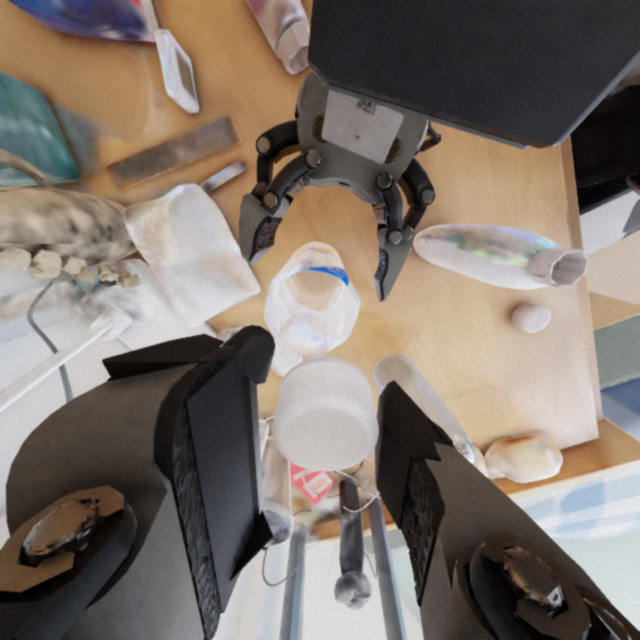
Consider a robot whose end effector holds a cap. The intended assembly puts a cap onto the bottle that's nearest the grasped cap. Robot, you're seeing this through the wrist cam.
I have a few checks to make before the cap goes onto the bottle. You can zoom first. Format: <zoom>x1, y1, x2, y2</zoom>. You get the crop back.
<zoom>240, 310, 410, 480</zoom>
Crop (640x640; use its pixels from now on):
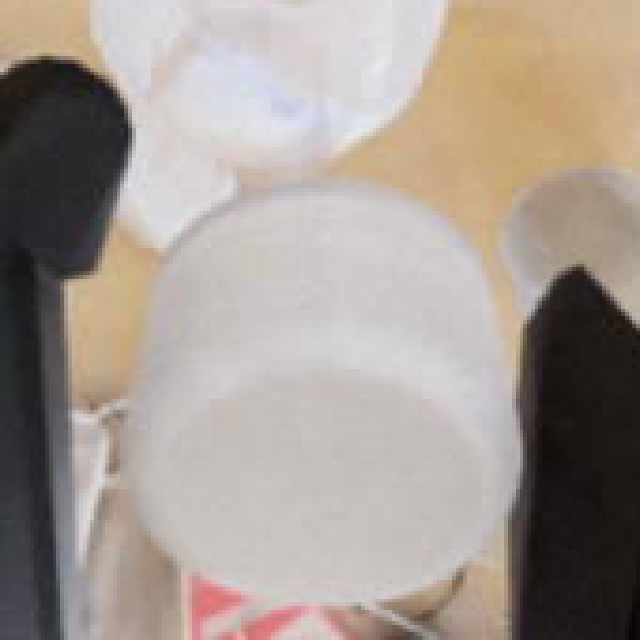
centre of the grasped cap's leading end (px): [320, 315]
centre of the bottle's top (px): [237, 131]
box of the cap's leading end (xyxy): [150, 173, 492, 435]
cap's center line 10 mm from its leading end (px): [320, 407]
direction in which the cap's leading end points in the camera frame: [0.02, -0.44, 0.90]
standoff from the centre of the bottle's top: 34.5 mm
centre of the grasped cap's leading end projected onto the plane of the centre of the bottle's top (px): [316, 130]
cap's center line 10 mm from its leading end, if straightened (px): [322, 400]

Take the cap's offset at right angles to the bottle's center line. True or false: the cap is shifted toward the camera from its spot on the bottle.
True

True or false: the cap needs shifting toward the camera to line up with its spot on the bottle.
False

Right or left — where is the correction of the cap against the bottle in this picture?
Left

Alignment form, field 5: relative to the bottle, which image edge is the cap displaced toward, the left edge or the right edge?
Right edge

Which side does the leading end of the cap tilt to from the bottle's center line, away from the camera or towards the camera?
towards
